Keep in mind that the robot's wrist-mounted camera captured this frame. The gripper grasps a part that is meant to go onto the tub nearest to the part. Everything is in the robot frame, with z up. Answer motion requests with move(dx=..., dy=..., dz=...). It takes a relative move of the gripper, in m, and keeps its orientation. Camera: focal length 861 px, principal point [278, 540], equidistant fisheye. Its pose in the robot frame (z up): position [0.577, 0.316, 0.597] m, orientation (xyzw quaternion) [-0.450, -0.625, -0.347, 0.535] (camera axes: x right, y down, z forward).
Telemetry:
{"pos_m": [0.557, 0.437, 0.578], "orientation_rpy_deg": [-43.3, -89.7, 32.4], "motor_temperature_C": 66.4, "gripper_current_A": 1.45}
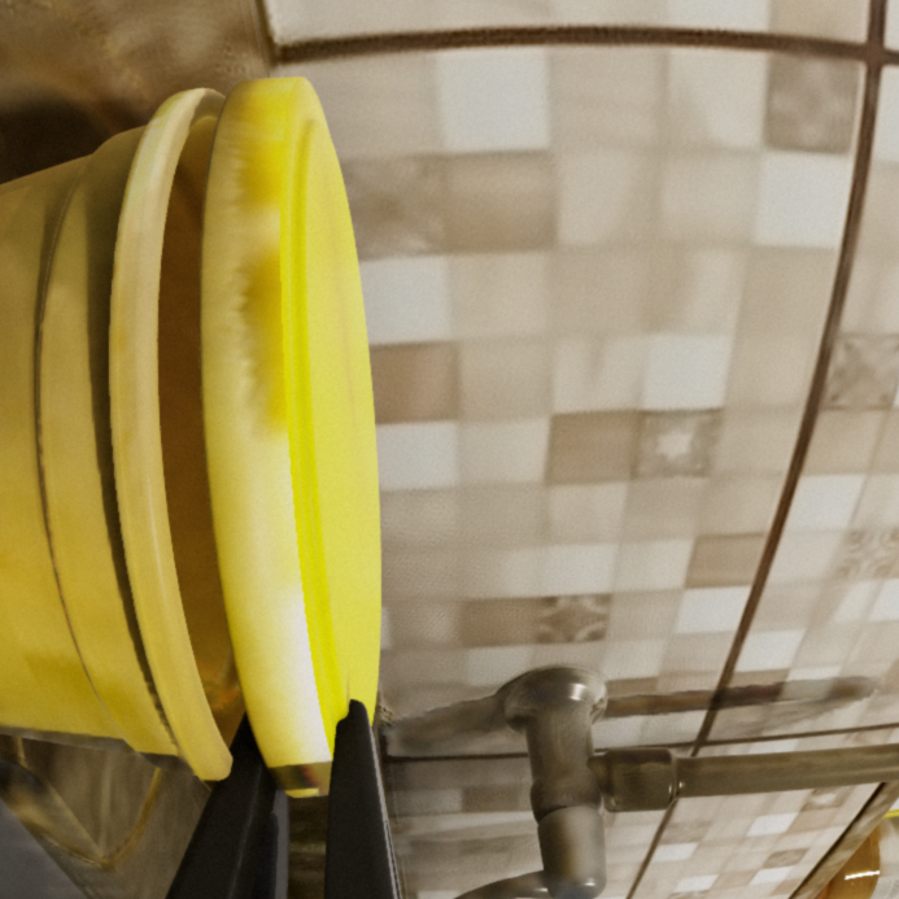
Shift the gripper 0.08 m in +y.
move(dx=0.000, dy=0.080, dz=0.000)
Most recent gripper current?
1.45 A
